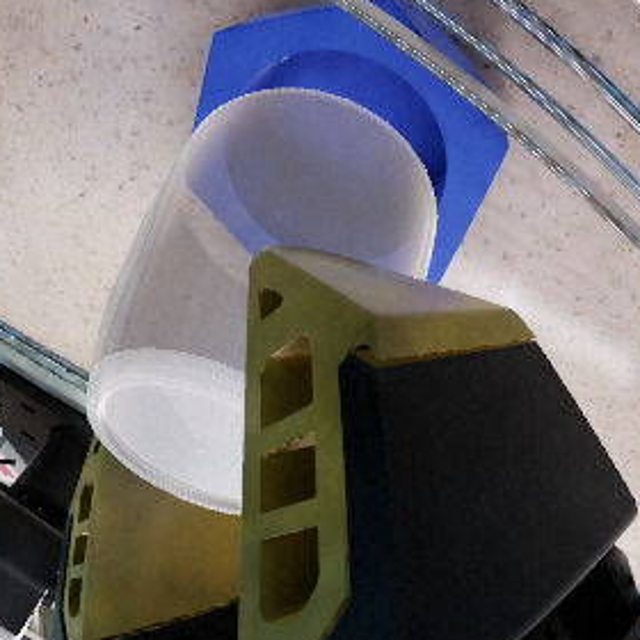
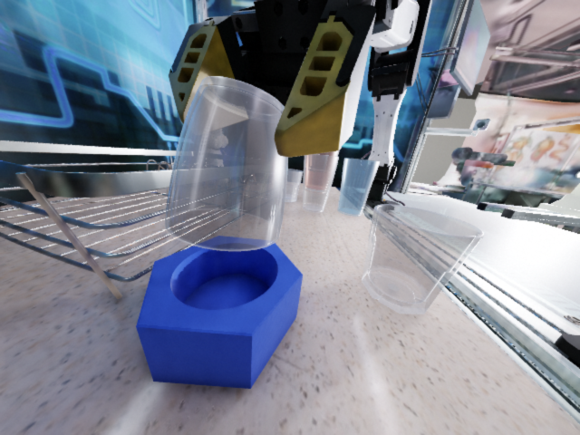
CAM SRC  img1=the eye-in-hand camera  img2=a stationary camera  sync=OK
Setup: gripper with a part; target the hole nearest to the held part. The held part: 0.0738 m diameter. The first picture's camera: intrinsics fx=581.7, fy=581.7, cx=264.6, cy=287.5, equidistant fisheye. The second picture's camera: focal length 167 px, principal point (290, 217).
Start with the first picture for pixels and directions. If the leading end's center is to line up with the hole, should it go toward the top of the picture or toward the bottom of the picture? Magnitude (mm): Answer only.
up, 0.6 mm
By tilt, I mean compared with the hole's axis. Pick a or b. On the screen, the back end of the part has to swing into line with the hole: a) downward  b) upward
b
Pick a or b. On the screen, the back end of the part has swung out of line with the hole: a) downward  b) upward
a
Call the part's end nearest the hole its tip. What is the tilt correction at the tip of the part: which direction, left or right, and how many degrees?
Right, 3°
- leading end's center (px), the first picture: (303, 210)
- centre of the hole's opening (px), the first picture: (331, 163)
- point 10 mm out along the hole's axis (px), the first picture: (323, 174)
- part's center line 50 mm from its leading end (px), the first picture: (247, 340)
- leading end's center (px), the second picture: (229, 225)
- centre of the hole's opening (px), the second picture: (229, 267)
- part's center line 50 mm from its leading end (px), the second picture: (239, 152)
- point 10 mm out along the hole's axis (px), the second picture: (229, 256)
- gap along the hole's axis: 35.6 mm
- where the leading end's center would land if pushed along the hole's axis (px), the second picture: (230, 266)
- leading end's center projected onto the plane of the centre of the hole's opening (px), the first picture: (333, 165)
